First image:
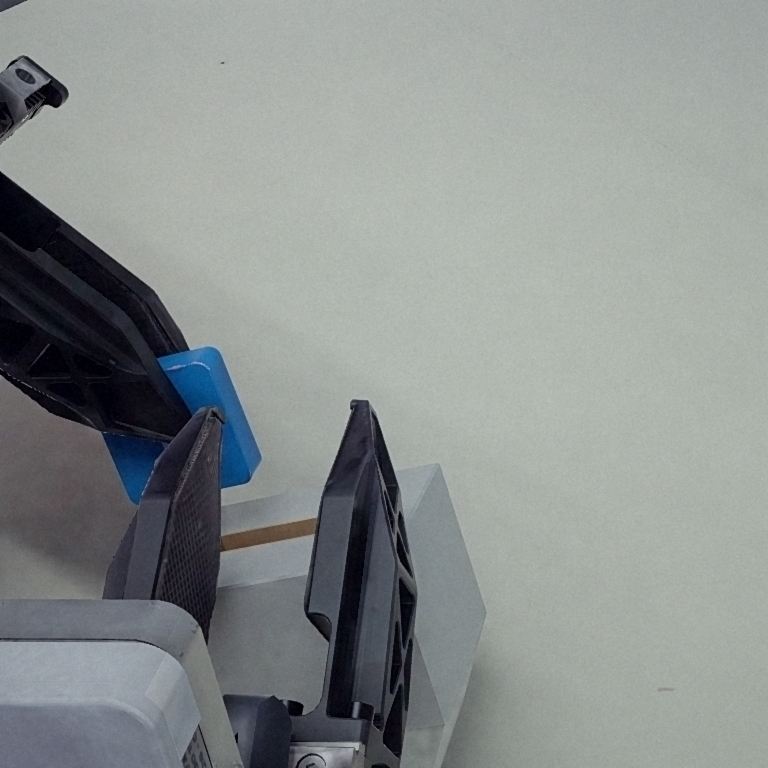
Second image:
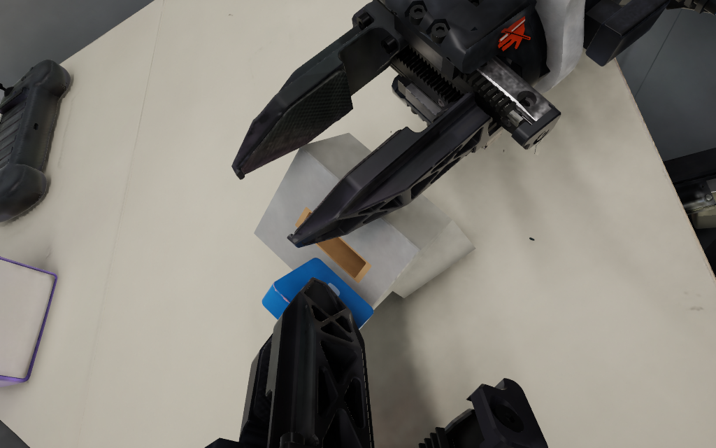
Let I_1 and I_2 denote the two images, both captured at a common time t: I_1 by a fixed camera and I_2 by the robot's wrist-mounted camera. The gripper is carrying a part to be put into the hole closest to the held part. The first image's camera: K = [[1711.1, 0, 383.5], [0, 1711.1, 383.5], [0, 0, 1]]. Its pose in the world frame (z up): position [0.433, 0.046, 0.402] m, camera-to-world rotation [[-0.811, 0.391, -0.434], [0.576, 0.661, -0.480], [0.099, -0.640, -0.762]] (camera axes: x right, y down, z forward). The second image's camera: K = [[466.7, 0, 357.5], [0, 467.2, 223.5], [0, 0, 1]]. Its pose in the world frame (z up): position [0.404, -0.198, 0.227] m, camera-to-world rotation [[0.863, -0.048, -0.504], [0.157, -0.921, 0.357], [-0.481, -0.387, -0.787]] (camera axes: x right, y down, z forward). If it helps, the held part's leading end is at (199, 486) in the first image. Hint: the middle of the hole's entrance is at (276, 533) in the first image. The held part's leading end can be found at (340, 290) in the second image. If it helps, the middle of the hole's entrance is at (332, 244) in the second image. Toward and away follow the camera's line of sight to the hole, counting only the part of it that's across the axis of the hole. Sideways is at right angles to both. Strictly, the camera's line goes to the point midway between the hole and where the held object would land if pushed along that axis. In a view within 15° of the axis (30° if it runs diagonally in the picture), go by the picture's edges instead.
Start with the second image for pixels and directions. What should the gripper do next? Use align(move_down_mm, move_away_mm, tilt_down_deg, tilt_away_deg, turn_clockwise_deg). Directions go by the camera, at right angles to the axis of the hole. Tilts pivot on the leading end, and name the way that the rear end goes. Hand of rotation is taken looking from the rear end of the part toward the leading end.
align(-17.0, 0.7, 1, 4, 0)
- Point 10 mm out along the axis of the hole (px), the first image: (263, 494)
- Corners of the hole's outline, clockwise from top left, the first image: (220, 536), (347, 511), (336, 529), (207, 554)
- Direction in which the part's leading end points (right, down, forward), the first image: [0.32, 0.88, 0.34]
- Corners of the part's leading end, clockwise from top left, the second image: (317, 255), (375, 310), (363, 324), (306, 271)
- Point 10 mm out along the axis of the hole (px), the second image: (319, 252)
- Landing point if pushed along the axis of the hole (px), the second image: (356, 276)
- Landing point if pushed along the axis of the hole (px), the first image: (218, 539)

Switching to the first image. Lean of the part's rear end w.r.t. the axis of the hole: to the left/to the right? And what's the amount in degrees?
2.3° left

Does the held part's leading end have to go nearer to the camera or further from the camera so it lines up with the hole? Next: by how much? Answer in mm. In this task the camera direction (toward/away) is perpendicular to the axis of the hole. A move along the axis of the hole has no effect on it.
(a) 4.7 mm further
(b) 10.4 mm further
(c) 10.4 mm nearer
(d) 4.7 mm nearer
c

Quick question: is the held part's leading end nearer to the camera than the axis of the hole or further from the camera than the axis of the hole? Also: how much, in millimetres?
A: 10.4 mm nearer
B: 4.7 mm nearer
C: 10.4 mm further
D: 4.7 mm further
C
